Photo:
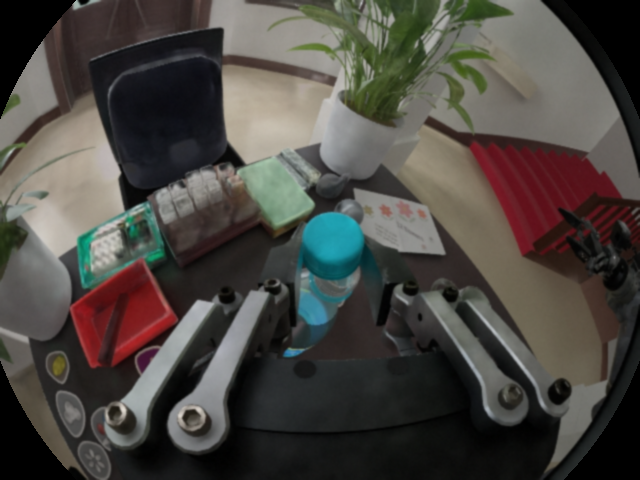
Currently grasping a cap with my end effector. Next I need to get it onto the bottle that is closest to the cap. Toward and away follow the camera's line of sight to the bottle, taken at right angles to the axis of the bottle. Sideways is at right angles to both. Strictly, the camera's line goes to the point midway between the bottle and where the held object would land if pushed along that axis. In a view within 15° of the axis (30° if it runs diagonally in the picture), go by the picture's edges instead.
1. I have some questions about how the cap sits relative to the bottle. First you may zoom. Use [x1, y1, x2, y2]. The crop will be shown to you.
[270, 210, 380, 320]
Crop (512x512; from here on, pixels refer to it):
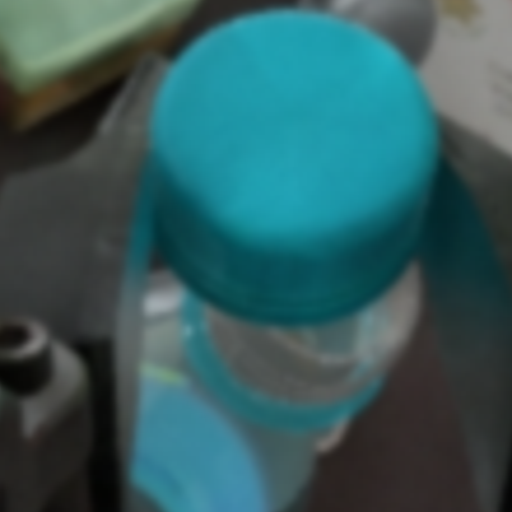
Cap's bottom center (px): (286, 200)
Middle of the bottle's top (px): (330, 276)
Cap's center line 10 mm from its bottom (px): (292, 155)
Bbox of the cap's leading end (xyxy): [145, 84, 424, 330]
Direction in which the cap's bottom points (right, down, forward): [-0.02, 0.52, 0.85]
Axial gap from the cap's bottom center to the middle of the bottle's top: 8.3 mm
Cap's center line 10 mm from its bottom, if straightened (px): (315, 156)
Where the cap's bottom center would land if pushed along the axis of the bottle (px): (264, 231)

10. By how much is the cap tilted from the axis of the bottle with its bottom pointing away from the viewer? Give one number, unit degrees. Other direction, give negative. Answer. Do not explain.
+9

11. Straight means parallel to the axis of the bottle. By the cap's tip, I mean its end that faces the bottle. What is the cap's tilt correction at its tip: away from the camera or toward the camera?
The tip needs 9° toward the camera.

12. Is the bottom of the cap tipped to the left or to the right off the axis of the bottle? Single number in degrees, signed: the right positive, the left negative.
+12

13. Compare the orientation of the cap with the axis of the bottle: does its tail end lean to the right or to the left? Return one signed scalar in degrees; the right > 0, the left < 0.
-12
